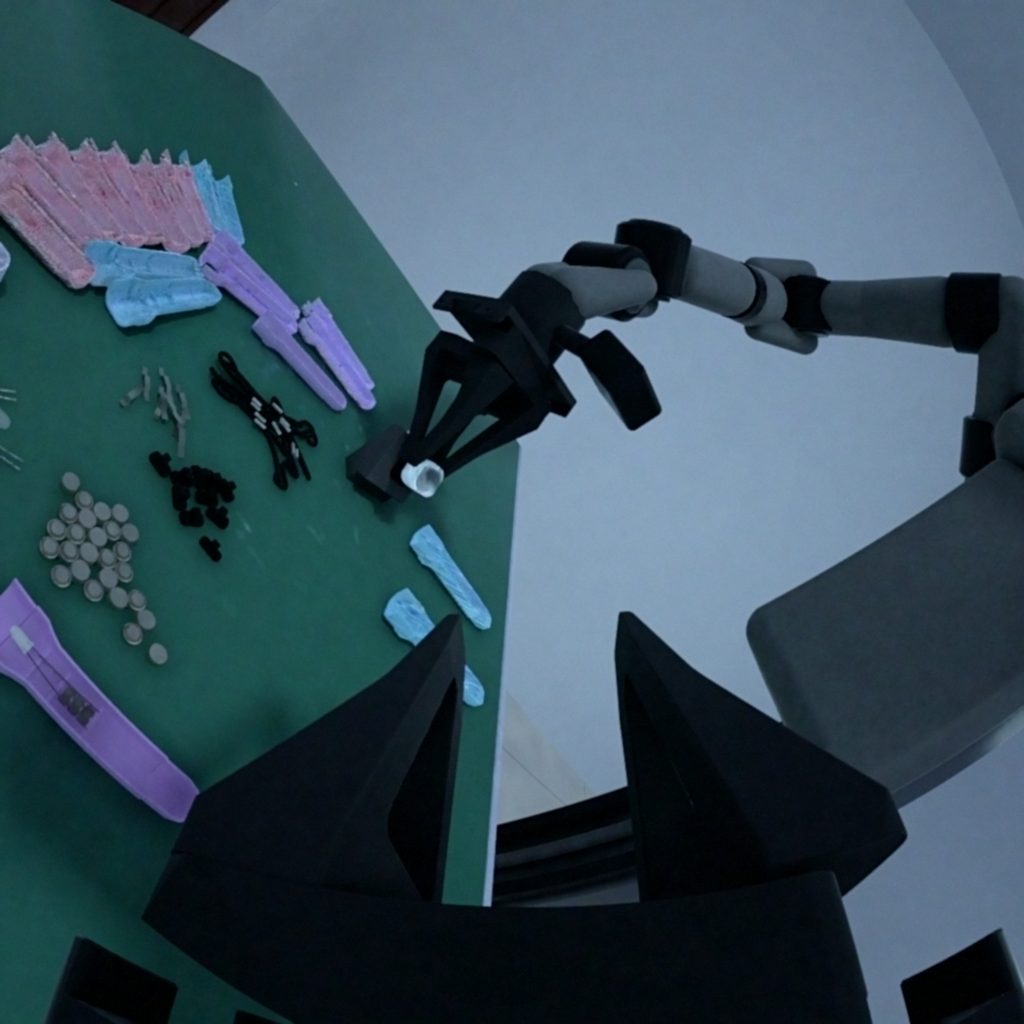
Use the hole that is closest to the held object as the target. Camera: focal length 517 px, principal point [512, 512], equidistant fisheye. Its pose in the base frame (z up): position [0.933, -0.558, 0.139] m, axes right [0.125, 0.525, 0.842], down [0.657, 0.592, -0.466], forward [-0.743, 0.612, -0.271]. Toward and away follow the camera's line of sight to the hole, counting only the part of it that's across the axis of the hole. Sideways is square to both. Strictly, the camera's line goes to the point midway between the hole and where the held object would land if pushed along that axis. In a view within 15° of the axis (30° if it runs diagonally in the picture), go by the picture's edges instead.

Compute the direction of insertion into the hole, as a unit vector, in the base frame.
[-0.84, -0.21, -0.49]
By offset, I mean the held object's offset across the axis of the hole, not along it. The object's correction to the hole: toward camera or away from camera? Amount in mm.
Away from camera, 3.4 mm.
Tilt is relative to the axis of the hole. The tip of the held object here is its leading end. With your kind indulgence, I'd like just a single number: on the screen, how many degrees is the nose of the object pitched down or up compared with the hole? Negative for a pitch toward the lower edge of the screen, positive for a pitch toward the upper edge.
-8°
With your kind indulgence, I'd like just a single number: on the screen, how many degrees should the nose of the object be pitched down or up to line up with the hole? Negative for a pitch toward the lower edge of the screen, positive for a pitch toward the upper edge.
+8°
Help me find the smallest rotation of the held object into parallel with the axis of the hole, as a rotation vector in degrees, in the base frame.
[-2, 7, 0]
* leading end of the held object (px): [413, 471]
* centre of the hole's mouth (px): [405, 470]
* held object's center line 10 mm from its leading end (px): [422, 476]
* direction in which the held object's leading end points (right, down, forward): [-0.71, -0.34, 0.62]
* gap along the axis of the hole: 10.9 mm
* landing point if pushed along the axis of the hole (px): [404, 464]
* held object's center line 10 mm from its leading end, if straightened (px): [421, 478]
